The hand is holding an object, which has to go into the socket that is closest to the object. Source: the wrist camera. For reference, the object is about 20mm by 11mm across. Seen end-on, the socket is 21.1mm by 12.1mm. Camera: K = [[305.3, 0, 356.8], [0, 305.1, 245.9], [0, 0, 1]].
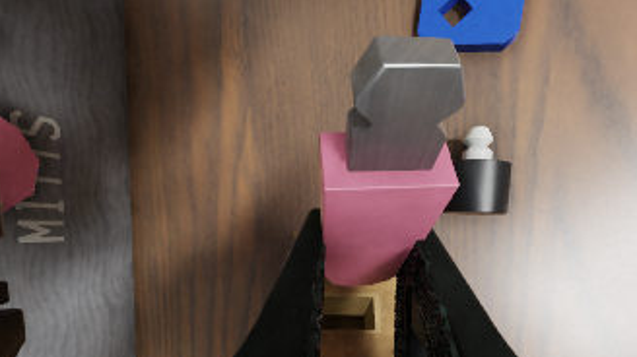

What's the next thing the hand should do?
Tilt the object's tail end 3 degrees farther from the camera, pivoting on its leading end. Twist it 5 degrees clockwise, as seen from its tail end. Shift the object 4 mm closer to the camera. Then guide it straight in.
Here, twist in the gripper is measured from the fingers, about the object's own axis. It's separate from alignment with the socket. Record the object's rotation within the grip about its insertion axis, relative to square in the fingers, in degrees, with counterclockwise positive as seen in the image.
+8°
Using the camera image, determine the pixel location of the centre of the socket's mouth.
[345, 312]
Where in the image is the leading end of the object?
[358, 267]
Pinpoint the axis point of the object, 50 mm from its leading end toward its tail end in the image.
[398, 119]
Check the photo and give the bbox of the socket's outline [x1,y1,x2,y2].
[314, 296, 375, 329]
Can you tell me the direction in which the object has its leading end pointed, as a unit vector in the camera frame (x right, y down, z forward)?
[-0.10, 0.44, 0.89]
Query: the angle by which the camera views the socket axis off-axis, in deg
17 degrees
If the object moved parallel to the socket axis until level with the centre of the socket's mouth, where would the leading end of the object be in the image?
[347, 303]
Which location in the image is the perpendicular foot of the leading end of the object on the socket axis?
[355, 279]
